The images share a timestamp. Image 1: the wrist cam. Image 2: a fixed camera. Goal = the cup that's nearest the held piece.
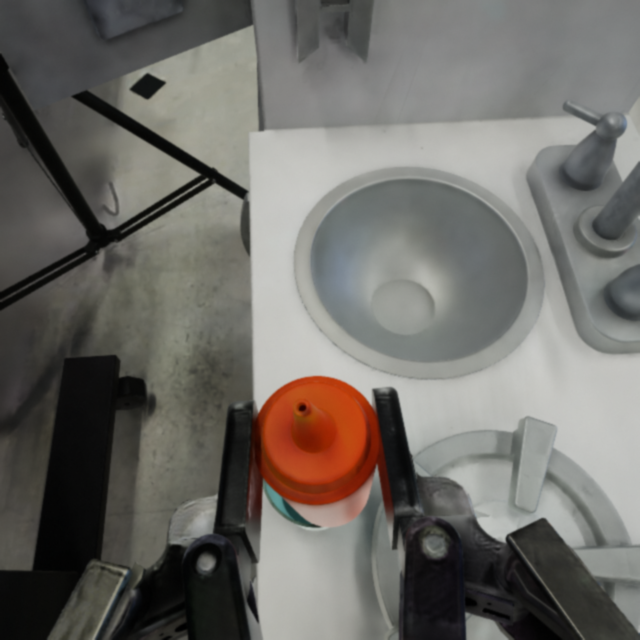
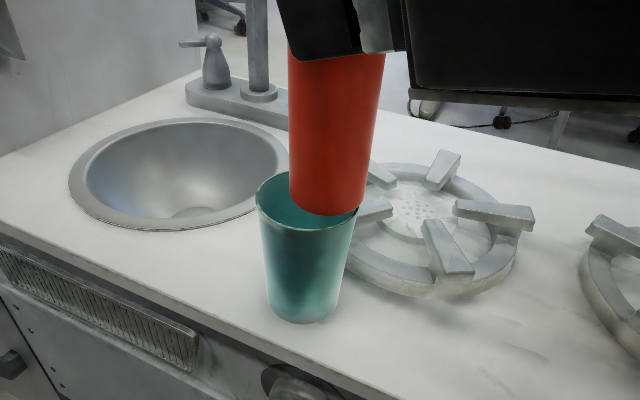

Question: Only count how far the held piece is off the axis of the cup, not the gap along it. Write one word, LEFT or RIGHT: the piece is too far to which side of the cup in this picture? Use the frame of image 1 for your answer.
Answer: RIGHT
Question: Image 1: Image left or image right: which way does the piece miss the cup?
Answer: Image right
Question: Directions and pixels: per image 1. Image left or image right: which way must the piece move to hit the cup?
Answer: Image left
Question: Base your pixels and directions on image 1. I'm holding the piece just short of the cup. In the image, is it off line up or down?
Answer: down
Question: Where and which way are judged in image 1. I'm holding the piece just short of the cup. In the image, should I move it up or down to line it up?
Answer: up
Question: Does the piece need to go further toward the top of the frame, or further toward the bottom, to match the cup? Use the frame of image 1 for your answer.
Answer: Further toward the top
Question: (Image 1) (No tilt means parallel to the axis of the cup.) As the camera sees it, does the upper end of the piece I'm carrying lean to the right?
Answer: No
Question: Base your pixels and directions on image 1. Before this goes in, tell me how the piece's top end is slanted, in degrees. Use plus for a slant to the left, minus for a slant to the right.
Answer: +4°
